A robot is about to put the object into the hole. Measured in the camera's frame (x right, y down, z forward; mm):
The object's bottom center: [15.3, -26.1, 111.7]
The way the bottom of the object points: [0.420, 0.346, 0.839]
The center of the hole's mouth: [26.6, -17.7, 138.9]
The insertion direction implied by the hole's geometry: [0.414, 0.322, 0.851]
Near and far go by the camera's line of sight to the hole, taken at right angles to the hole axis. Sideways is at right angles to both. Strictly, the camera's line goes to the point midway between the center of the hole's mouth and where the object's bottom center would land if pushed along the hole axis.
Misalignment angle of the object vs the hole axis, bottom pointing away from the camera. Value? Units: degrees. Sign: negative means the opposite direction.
-2
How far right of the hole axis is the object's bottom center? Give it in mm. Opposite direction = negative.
+1
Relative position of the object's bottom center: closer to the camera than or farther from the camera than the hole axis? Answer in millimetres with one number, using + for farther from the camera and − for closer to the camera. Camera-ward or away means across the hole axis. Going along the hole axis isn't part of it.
-2
